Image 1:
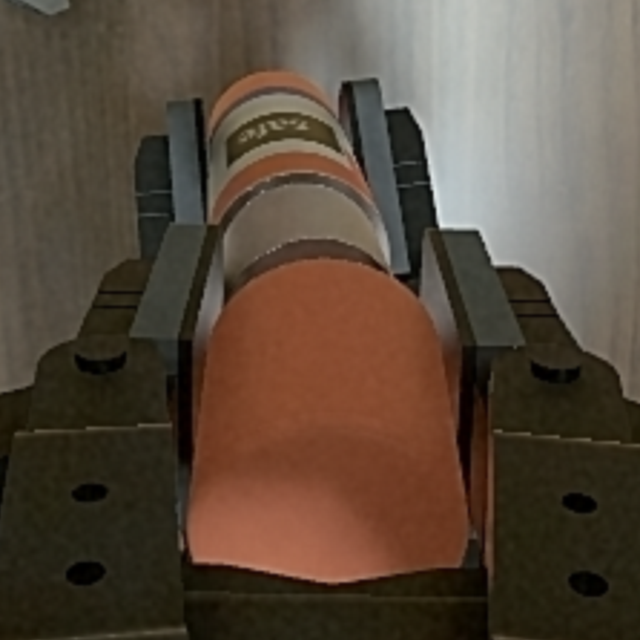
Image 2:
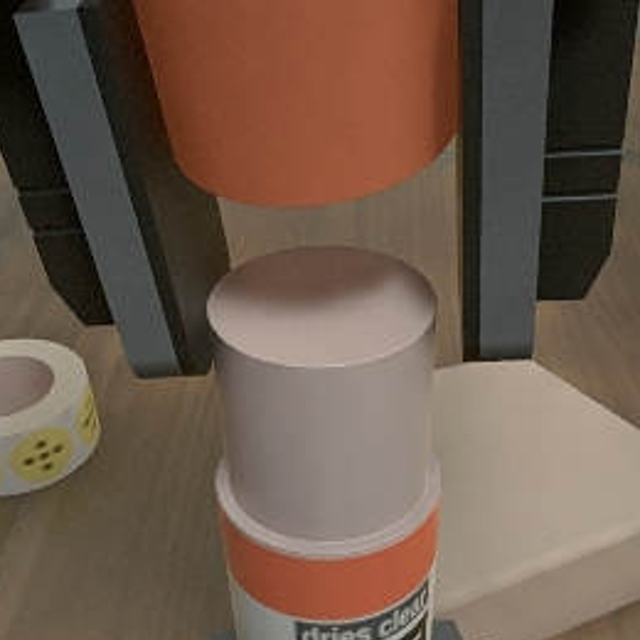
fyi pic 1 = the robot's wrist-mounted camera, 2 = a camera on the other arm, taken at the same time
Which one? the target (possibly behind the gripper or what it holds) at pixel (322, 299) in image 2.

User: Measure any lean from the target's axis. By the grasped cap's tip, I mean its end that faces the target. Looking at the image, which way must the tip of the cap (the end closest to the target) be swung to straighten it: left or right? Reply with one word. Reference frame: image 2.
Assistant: left
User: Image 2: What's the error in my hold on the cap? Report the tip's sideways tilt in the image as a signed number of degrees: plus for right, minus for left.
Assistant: 5.4°
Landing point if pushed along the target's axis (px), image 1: [311, 303]
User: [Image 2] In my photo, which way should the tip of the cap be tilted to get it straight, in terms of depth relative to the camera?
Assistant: Toward the camera
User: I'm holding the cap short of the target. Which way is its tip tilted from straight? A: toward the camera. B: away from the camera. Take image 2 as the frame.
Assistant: B
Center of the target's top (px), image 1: [314, 325]
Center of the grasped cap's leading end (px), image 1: [324, 361]
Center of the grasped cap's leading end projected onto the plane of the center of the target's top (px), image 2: [320, 283]
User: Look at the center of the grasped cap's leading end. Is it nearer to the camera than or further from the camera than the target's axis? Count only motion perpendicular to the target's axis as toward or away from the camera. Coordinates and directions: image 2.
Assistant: Further
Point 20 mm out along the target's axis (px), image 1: [329, 397]
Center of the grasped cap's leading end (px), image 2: [314, 123]
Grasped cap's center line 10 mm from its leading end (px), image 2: [299, 17]
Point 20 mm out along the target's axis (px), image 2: [315, 106]
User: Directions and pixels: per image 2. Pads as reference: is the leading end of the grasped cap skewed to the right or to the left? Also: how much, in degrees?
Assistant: Left, 0.4°
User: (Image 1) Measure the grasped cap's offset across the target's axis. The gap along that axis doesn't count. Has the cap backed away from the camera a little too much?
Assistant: No
